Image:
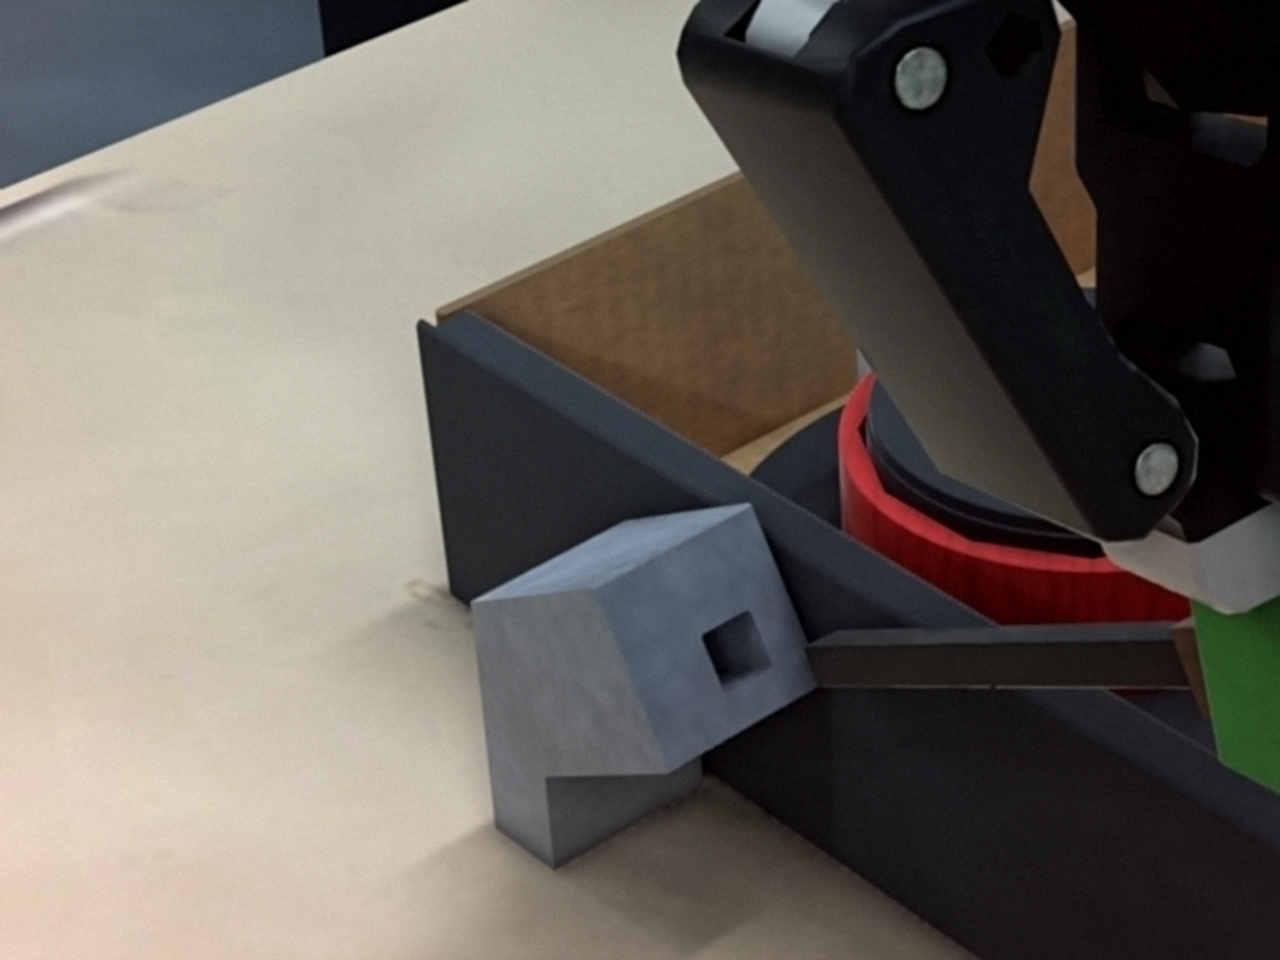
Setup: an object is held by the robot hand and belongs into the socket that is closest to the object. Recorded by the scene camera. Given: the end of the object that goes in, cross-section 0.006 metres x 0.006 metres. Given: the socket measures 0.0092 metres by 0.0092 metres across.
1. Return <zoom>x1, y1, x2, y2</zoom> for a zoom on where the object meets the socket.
<zoom>680, 510, 1030, 860</zoom>
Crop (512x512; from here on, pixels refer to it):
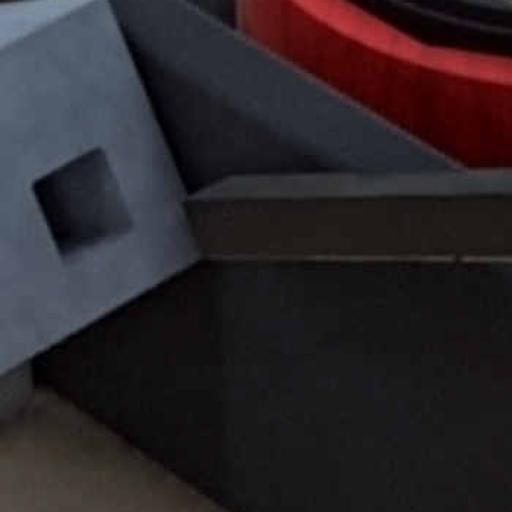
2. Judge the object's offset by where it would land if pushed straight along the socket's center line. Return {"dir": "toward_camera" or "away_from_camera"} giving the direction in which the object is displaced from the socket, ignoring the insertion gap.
{"dir": "away_from_camera"}
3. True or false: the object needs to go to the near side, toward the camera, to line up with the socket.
True
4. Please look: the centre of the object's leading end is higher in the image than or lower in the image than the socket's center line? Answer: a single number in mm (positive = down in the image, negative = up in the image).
1.8
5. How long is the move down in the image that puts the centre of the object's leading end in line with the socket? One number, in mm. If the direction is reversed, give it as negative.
-1.8
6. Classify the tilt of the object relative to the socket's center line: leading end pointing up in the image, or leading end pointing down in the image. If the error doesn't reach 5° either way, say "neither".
neither
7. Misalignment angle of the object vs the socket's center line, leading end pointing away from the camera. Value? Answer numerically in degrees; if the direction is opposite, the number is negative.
9
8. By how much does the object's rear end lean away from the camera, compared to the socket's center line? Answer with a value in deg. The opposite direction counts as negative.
-9
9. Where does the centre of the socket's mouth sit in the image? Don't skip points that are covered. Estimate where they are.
(83, 207)
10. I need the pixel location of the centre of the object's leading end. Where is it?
(190, 217)
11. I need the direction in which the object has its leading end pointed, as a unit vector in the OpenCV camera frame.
[-0.39, 0.05, 0.92]
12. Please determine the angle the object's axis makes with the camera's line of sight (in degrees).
26
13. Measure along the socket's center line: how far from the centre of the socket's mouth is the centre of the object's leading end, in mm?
15.3 mm
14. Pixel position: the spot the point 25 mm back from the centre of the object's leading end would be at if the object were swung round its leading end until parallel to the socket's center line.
(345, 206)
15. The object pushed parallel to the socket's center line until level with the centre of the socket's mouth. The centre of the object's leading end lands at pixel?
(102, 224)
